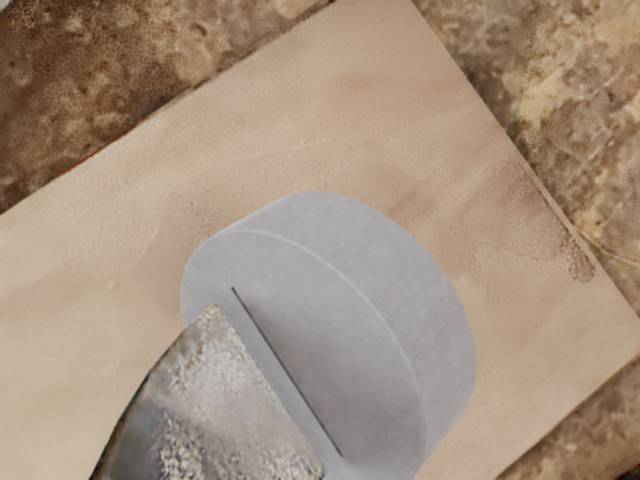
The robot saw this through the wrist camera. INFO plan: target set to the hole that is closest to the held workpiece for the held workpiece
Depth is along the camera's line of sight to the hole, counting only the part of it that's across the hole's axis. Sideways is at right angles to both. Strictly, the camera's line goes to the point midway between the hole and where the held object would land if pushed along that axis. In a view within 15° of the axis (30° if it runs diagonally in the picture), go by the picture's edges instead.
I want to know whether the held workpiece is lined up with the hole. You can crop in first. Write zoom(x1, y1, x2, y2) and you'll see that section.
zoom(40, 120, 400, 480)
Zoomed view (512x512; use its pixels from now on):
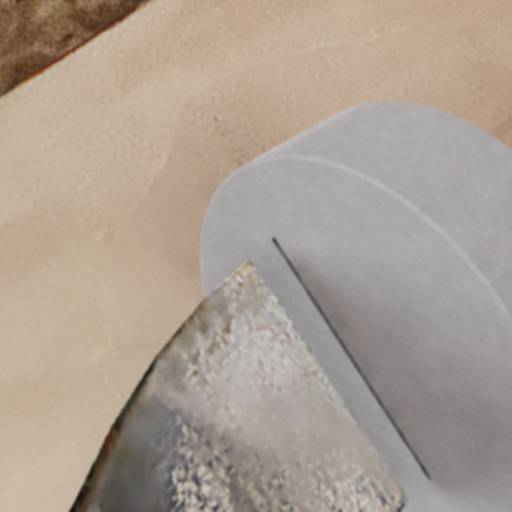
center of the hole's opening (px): [351, 359]
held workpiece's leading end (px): [329, 380]
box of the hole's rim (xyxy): [272, 238, 431, 479]
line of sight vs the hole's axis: 55.6°
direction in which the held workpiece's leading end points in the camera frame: [0.42, -0.30, 0.85]
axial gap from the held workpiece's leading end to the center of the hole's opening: 8.6 mm
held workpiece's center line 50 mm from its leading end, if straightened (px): [194, 496]
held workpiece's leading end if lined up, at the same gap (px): [332, 375]
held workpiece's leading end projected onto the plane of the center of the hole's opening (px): [349, 363]
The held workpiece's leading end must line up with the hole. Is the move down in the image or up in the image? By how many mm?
up, 0.5 mm
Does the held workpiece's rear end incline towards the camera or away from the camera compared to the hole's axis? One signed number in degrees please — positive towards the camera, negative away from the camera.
14.6
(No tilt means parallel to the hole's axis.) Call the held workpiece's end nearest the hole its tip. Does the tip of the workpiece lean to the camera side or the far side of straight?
It leans to the far side, by 14.6°.
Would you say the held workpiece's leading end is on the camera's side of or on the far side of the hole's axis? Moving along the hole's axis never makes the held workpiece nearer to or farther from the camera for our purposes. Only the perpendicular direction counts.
far side
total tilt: 15.0°
